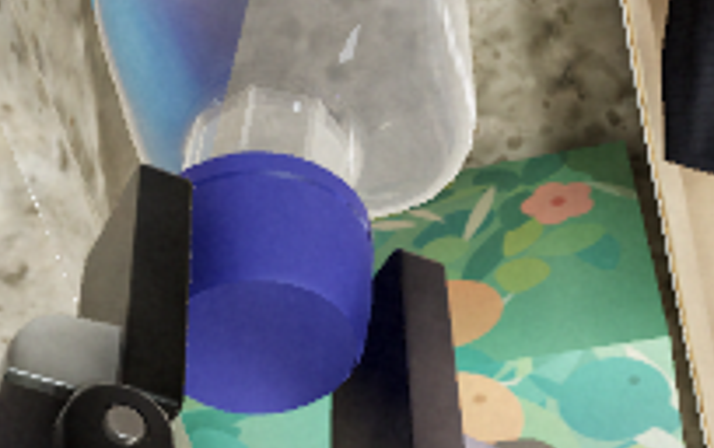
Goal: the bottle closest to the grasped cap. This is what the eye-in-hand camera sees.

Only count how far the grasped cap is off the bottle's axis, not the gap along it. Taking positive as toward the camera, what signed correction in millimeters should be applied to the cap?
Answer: -2.2 mm

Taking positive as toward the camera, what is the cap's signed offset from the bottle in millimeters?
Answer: +2.2 mm

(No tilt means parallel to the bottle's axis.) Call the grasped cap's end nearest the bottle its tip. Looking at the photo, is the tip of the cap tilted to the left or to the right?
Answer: To the left.

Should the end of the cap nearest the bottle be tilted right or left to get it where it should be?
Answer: right

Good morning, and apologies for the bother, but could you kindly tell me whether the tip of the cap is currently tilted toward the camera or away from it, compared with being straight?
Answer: Toward

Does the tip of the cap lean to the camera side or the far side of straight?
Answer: It leans to the camera side, by 8.5°.
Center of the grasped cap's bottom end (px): (256, 236)
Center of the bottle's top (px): (260, 221)
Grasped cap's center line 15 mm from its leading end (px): (256, 314)
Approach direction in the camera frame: [0.09, -0.56, 0.82]
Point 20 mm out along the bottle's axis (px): (246, 302)
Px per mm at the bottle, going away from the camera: 5.9
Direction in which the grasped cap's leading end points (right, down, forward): [-0.01, -0.69, 0.72]
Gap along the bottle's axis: 7.4 mm
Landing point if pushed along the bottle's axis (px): (261, 207)
